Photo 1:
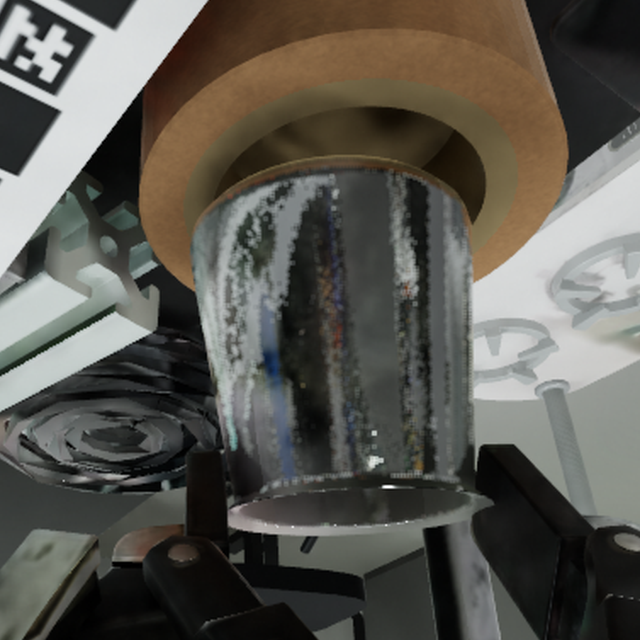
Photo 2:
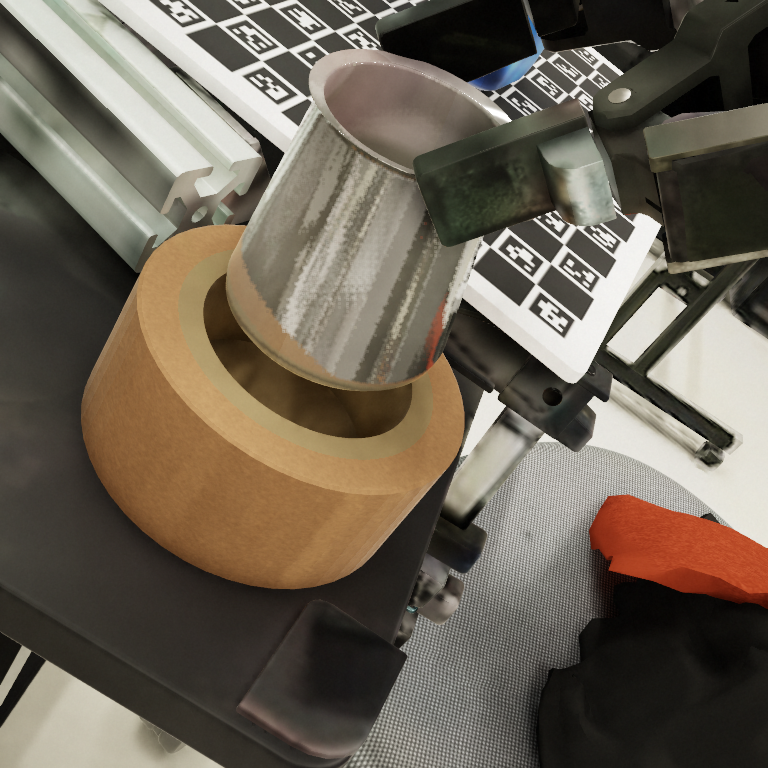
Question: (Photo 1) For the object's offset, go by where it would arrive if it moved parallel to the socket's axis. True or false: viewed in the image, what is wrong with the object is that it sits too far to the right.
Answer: False

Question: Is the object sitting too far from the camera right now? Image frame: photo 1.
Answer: No

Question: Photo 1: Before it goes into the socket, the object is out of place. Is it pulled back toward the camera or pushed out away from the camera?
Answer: Pulled back

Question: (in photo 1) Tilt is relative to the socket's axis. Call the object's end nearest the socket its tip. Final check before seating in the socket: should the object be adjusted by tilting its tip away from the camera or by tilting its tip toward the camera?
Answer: It should be adjusted by tilting its tip 10° away from the camera.

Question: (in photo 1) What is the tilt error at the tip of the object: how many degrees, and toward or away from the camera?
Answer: 10° toward the camera

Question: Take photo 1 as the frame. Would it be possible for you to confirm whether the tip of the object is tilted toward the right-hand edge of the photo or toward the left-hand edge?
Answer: It is tilted toward the right-hand edge.
